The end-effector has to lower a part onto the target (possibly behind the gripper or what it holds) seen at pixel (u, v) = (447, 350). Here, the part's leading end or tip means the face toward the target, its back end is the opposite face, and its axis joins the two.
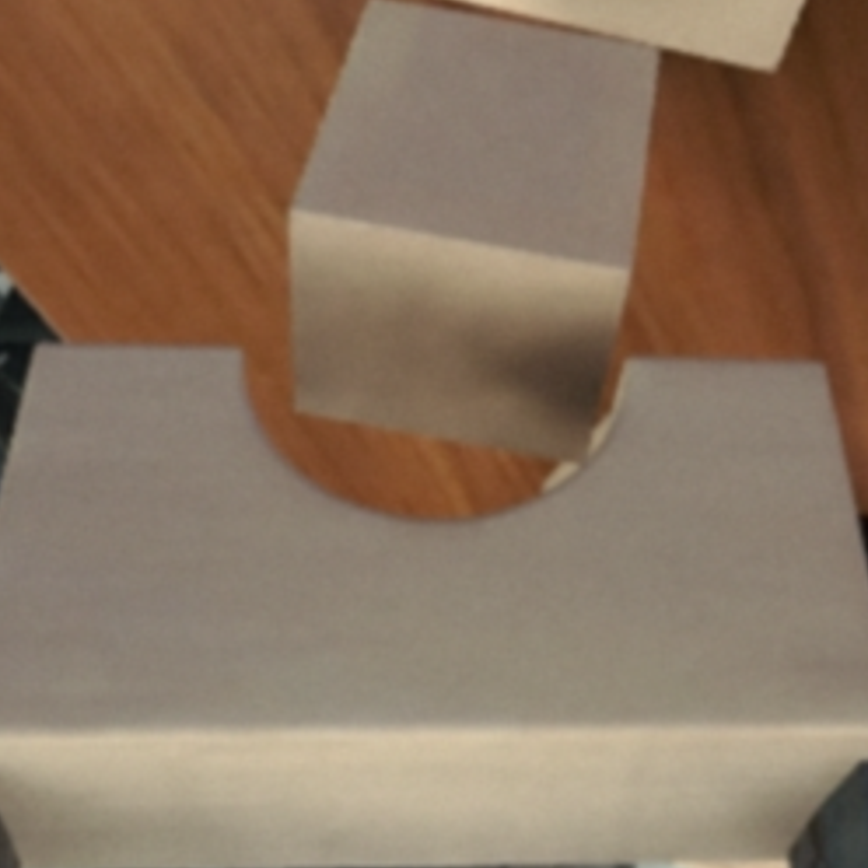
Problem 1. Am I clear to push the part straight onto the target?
Not yet. Tilt the part's back end 11° to the left, pivoting on its leading end. Move the part 0.5 mm to the left. Then push it straight on.
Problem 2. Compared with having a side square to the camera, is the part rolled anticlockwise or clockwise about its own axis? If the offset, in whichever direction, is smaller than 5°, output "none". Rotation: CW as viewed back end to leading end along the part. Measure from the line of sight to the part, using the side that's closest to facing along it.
none
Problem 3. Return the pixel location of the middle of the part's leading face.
(431, 443)
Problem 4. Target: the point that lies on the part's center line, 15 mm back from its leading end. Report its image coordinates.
(429, 618)
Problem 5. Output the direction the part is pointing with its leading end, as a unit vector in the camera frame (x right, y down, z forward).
[-0.04, -0.72, 0.69]
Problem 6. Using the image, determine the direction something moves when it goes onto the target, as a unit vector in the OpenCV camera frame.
[0.15, -0.67, 0.73]
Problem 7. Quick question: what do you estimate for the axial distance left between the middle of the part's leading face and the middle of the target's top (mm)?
9.6
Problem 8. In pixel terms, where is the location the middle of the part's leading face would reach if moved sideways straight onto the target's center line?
(425, 442)
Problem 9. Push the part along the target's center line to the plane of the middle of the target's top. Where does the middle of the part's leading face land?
(453, 350)
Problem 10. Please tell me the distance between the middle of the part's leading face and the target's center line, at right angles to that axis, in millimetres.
0.6
